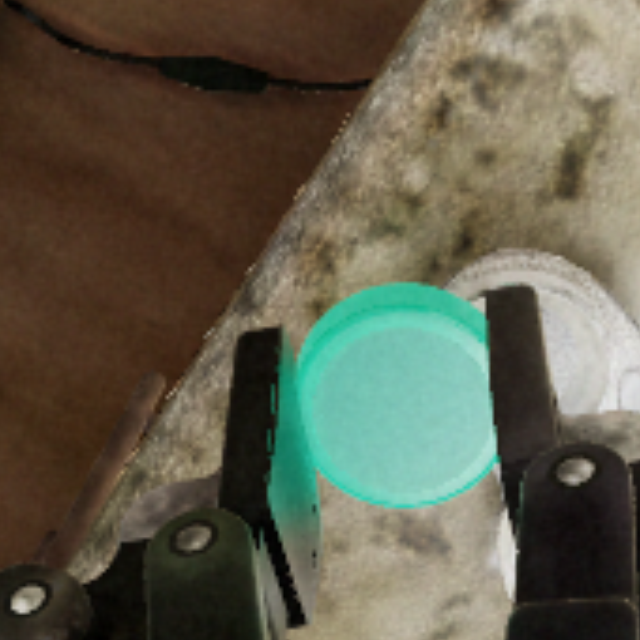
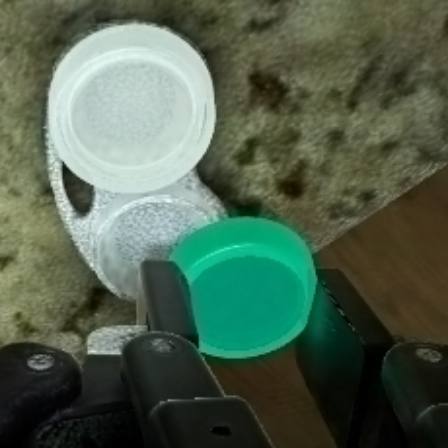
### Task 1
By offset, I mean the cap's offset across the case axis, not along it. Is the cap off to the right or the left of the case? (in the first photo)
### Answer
It's off to the left.
